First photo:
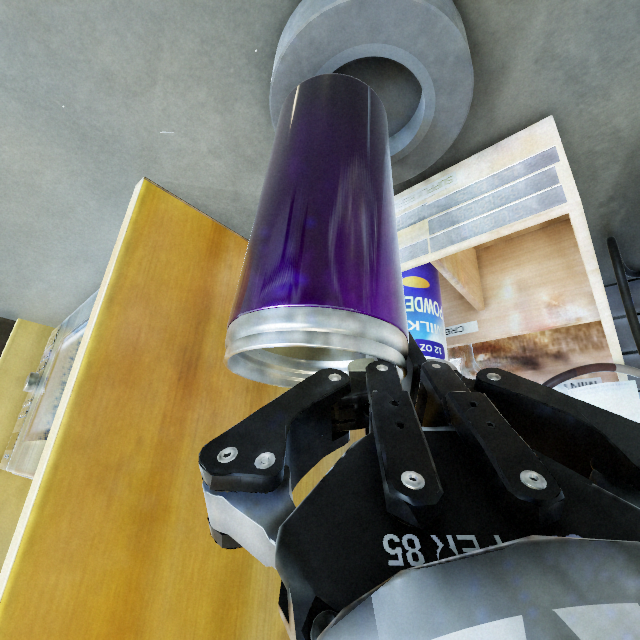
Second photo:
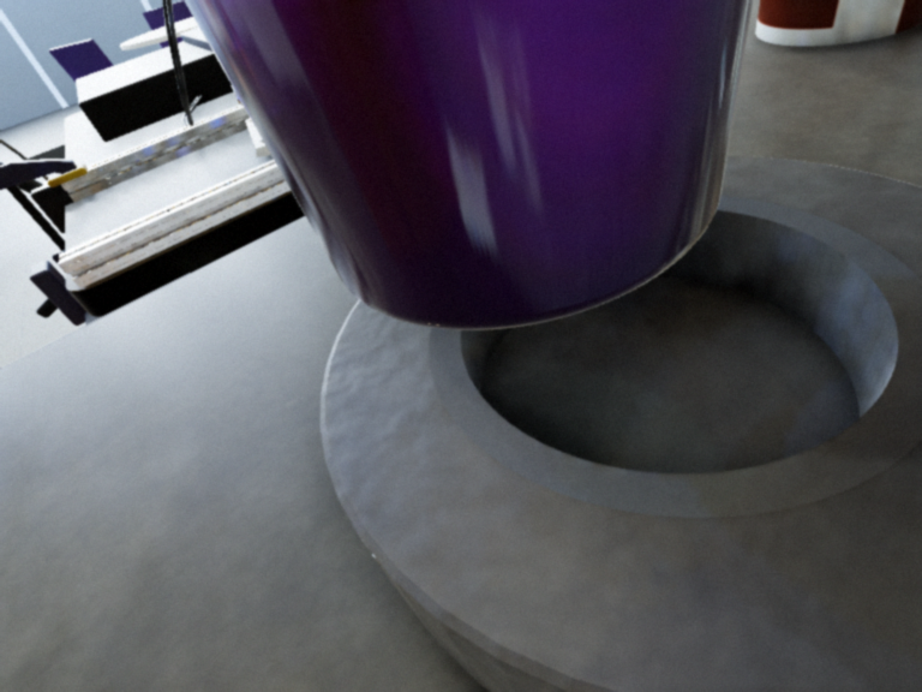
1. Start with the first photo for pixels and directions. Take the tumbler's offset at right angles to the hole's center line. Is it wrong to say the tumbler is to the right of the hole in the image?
Yes
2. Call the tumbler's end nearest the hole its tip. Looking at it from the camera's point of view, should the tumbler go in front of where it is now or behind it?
behind
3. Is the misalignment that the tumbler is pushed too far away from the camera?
No
